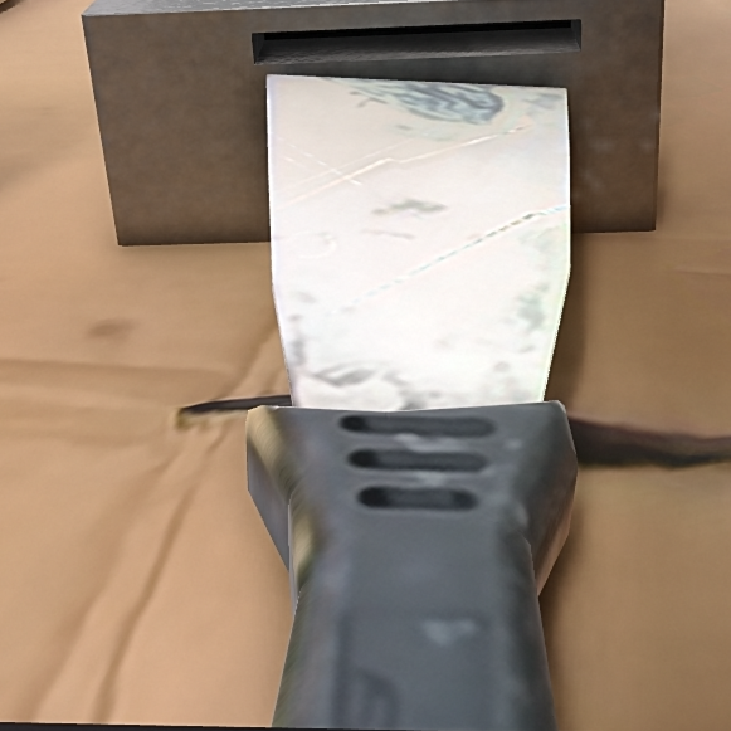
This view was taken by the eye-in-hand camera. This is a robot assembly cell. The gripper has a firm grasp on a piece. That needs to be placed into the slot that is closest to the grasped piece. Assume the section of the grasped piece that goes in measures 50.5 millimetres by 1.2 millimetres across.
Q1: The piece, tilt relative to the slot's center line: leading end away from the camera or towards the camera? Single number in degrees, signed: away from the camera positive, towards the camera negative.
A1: -6.4
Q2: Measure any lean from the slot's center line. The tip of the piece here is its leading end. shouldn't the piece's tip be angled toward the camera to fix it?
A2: no
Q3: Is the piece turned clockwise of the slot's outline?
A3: Yes.
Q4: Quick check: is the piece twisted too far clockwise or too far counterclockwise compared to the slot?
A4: clockwise
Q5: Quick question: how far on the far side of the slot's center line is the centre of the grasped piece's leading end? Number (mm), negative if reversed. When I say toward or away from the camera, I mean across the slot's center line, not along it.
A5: +6.9
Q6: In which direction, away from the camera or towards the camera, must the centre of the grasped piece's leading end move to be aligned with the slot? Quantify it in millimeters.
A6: towards, 6.9 mm
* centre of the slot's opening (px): (416, 42)
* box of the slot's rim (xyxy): [251, 19, 581, 65]
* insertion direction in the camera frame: [-0.01, -0.44, 0.90]
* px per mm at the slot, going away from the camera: 5.9
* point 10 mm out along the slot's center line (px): (416, 58)
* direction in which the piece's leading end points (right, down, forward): [0.00, -0.54, 0.84]
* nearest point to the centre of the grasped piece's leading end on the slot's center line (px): (416, 43)
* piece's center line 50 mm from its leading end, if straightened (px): (416, 193)
